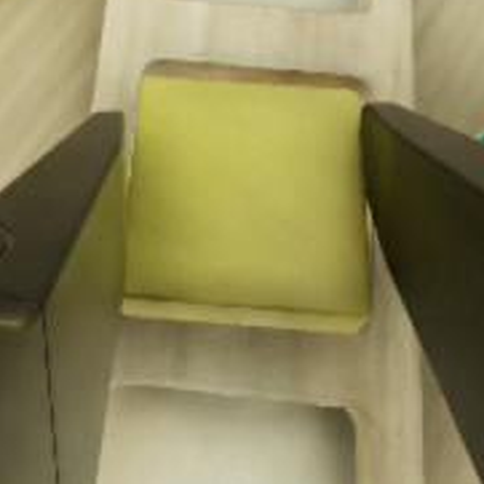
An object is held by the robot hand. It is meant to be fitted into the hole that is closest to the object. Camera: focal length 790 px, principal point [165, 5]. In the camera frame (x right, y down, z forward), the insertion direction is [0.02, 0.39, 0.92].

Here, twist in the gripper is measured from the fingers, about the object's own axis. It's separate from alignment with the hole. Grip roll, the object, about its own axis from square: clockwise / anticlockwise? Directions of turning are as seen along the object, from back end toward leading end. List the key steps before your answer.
Across its leading end, its midline runs from [131, 203] to [350, 219]
Square in the fingers, that would run from [131, 215] to [349, 207]
So it's rolled about 6° clockwise
=> Clockwise
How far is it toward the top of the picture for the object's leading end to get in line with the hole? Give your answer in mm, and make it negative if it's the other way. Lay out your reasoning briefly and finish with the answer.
Leading end at [240, 211], hole at [249, 181]
Gap along the axis ≈ 11.6 mm
Pushed straight in, it lands at [235, 222]
Its miss has a component of 41.1 px toward the bottom of the picture
Scale that way ≈ 6.36 px/mm
Offset = 41.1 / 6.36 = 6.5 mm
=> 6.5
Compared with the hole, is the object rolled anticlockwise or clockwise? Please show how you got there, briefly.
Across its leading end, its midline runs from [131, 203] to [350, 219]
Matched to the hole, that would run from [131, 200] to [350, 223]
So it's rolled about 2° anticlockwise
=> Anticlockwise
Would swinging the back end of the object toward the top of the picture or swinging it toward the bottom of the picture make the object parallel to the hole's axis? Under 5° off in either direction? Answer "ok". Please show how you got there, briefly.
Leading end at [240, 211]
10 mm back along its center line: [246, 186]
If it were straight, that would be at [245, 200]
The difference has a component of 14.4 px toward the top of the picture
At about 7.57 px/mm, that's 14.4 / 7.57 = 1.9 mm
Its back end leans asin(1.9 / 10) = 11° that way, so its leading end points toward the bottom of the picture
=> Down
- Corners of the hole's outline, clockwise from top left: [140, 55], [373, 76], [373, 326], [111, 298]
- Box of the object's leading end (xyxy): [120, 106, 357, 335]
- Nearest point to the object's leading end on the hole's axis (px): [255, 167]
